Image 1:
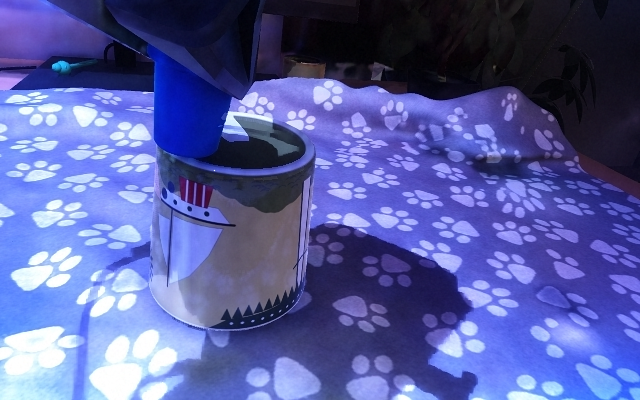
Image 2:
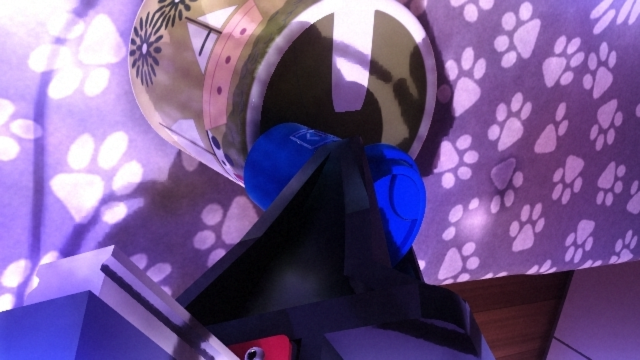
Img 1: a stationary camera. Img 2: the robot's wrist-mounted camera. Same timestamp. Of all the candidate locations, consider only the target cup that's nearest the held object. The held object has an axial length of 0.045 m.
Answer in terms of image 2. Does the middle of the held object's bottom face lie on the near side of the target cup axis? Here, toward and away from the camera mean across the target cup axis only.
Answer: Yes

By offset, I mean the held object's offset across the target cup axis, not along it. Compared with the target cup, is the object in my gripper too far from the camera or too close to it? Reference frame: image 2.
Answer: It's too close to the camera.

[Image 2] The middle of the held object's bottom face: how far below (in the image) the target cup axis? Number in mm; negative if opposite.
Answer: 24.7

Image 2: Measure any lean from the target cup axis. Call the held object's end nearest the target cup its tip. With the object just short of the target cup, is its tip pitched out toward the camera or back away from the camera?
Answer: Out toward the camera

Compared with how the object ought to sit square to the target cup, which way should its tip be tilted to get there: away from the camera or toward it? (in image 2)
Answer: Away from the camera
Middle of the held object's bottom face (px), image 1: [186, 144]
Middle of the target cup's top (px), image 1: [239, 139]
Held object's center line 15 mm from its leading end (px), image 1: [190, 112]
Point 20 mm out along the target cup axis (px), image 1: [240, 100]
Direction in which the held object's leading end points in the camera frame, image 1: [-0.27, 0.84, 0.46]
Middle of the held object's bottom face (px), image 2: [278, 164]
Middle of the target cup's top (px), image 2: [349, 110]
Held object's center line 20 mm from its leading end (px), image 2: [321, 188]
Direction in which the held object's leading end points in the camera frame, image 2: [-0.64, -0.36, 0.68]
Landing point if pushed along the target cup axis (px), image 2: [271, 159]
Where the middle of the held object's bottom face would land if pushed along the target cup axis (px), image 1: [186, 154]

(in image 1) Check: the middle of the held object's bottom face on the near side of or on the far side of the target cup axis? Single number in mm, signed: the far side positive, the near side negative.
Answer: -19.8
